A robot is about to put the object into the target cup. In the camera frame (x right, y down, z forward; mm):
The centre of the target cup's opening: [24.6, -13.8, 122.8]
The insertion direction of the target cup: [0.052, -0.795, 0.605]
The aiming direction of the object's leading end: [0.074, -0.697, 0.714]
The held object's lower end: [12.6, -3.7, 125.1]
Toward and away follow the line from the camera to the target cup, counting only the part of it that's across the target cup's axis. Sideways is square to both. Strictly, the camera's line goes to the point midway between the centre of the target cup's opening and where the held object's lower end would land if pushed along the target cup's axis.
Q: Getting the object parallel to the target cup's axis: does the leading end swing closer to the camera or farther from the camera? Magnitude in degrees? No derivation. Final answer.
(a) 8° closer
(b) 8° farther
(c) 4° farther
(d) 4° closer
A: a
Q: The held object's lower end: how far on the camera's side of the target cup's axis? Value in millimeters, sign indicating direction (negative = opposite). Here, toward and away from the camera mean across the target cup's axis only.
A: -6.0
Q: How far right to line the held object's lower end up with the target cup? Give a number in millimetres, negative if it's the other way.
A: 12.7
